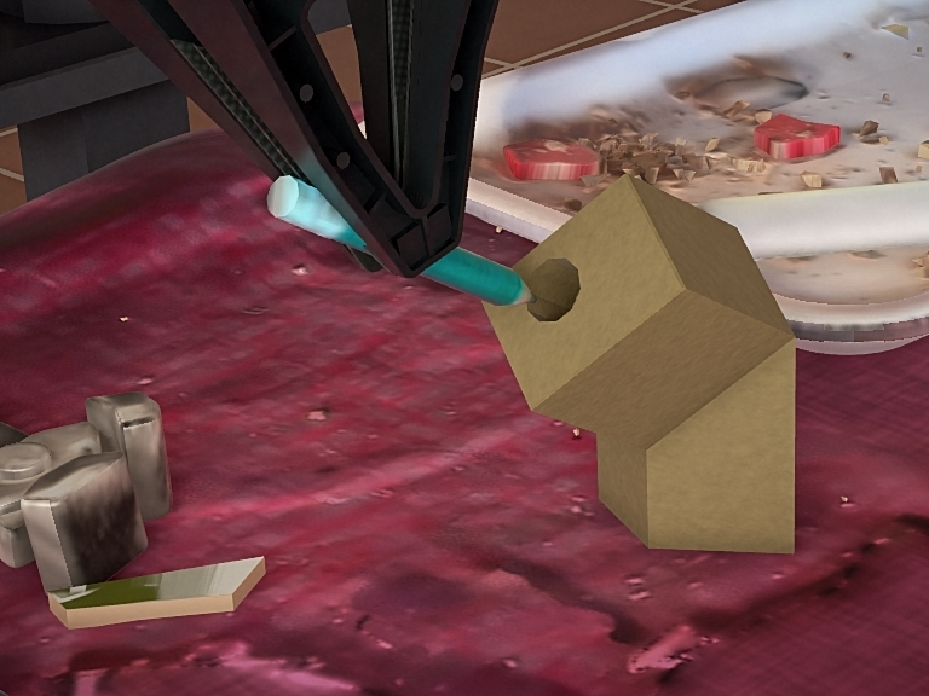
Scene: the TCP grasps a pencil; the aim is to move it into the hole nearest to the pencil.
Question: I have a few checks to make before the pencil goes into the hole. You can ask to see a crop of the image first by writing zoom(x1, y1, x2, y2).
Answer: zoom(430, 210, 630, 410)
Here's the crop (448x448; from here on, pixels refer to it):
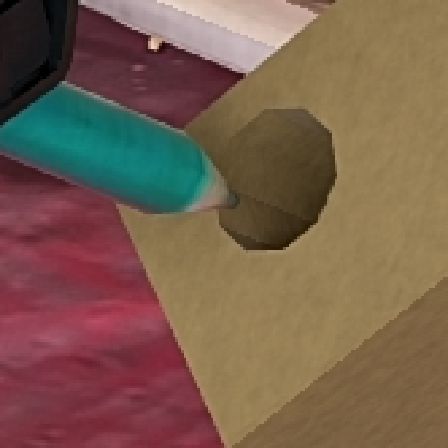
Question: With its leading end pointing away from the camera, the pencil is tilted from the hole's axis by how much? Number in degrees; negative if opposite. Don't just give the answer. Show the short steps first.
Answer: Leading end at (235, 202)
20 mm back along its center line: (81, 138)
If it were straight, that would be at (84, 141)
The difference has a component of 4.0 px away from the camera
At about 9.55 px/mm, that's 4.0 / 9.55 = 0.4 mm
Its rear end leans asin(0.4 / 20) = 1° that way, so its leading end points toward the camera
Answer: -1
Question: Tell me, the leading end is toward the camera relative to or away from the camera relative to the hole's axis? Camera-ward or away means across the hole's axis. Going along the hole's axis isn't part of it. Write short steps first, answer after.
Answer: Leading end at (235, 202), hole at (274, 179)
Gap along the axis ≈ 0.8 mm
Pushed straight in, it lands at (240, 205)
Its miss has a component of 21.7 px away from the camera
Scale that way ≈ 9.5 px/mm
Offset = 21.7 / 9.5 = 2.3 mm
Answer: Away
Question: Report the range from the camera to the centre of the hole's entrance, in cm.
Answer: 44.0 cm
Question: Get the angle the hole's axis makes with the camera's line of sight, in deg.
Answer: 39
